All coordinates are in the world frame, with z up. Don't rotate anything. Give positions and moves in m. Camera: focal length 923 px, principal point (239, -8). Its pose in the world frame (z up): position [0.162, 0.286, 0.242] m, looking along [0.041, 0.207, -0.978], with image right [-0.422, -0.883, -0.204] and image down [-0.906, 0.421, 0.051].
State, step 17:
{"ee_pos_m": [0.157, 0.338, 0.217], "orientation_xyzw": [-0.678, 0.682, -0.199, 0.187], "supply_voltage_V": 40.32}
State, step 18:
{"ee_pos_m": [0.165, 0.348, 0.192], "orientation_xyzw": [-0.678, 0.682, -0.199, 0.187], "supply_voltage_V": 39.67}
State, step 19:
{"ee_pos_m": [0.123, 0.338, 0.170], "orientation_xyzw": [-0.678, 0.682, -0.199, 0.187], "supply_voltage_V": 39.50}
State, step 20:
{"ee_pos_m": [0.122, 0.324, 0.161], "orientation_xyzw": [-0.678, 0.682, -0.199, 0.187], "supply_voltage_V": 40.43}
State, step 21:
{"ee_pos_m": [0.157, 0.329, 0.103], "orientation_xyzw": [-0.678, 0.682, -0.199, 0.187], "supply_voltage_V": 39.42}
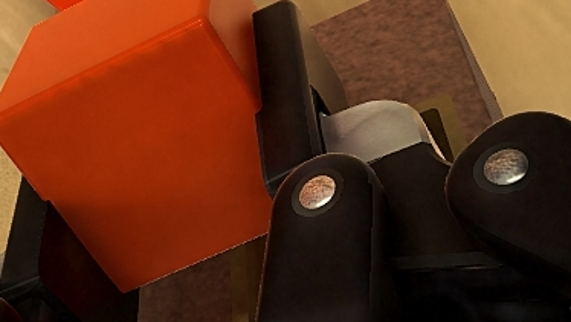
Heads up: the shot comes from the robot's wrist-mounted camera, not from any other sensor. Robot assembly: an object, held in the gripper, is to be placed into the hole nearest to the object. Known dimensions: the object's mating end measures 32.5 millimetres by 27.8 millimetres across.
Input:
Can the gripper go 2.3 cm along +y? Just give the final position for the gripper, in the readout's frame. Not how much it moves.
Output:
[0.157, 0.352, 0.103]
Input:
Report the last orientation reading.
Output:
[-0.678, 0.682, -0.199, 0.187]
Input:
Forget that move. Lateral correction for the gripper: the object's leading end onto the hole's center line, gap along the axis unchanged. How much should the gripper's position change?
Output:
[0.002, -0.013, -0.003]
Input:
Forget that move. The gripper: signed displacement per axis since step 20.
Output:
[0.035, 0.005, -0.058]
